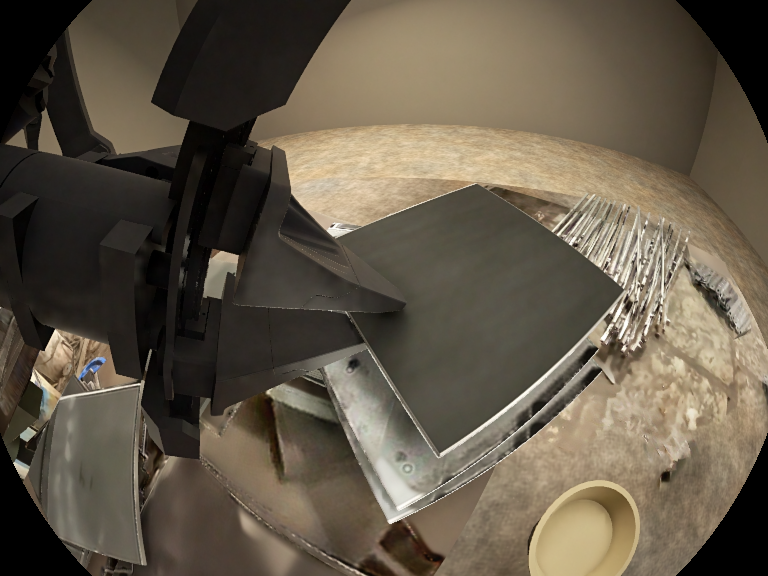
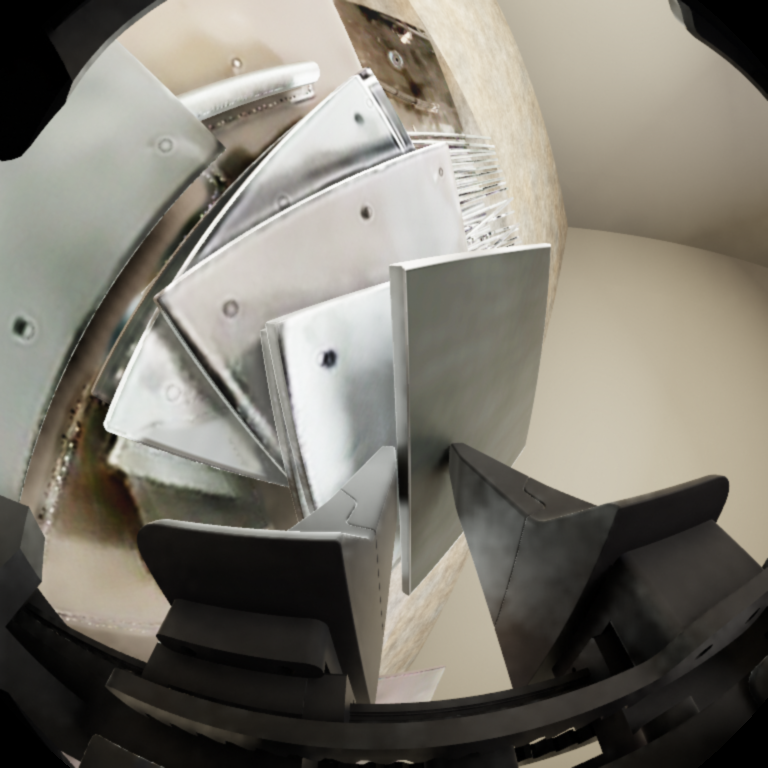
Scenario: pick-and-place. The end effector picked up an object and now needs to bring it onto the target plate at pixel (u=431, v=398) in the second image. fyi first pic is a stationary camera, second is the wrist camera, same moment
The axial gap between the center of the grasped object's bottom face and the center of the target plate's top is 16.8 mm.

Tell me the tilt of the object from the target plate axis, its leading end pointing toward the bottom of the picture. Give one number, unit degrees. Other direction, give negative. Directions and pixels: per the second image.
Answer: -3.0

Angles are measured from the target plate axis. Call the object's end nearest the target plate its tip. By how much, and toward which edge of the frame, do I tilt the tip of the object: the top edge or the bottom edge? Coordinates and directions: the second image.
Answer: 3.0° toward the bottom edge

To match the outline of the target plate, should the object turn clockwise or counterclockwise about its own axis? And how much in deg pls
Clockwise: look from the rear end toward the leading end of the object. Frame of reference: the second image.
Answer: Counterclockwise, 0.3°

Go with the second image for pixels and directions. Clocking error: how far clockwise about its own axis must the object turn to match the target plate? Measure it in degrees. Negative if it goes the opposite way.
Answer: -0.3

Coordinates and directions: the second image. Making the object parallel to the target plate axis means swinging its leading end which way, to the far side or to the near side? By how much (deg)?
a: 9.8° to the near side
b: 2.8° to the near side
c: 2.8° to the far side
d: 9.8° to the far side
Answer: b

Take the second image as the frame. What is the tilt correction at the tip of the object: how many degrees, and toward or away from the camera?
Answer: 2.8° toward the camera

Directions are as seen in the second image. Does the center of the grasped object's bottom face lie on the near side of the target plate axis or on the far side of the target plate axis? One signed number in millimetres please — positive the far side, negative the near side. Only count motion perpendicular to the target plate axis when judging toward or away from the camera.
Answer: 21
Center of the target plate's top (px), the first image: (426, 302)
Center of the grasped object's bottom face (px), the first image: (469, 272)
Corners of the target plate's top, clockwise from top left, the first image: (288, 292), (459, 224), (563, 309), (359, 443)
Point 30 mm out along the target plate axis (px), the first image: (429, 257)
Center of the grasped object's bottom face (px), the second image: (490, 401)
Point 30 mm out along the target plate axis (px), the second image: (506, 418)
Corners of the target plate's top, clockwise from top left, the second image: (271, 323), (490, 256), (483, 423), (340, 588)
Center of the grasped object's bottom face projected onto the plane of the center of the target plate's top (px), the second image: (454, 392)
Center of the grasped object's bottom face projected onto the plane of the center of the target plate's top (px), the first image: (465, 295)
